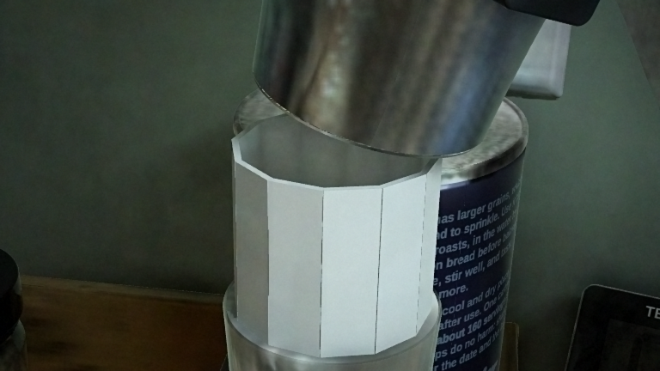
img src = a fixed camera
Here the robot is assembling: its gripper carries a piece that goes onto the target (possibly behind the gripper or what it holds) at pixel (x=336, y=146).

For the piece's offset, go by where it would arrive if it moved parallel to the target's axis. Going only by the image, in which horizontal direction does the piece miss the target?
Rightward
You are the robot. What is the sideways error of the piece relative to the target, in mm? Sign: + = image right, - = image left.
+6.3 mm
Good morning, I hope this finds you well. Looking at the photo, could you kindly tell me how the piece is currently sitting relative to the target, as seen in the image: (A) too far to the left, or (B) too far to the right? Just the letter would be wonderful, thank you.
B
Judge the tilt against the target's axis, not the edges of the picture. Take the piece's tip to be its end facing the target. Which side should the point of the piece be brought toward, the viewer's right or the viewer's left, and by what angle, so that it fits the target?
The viewer's right, 14°
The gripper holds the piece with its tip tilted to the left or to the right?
The tip is tilted to the left.
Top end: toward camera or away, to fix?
away
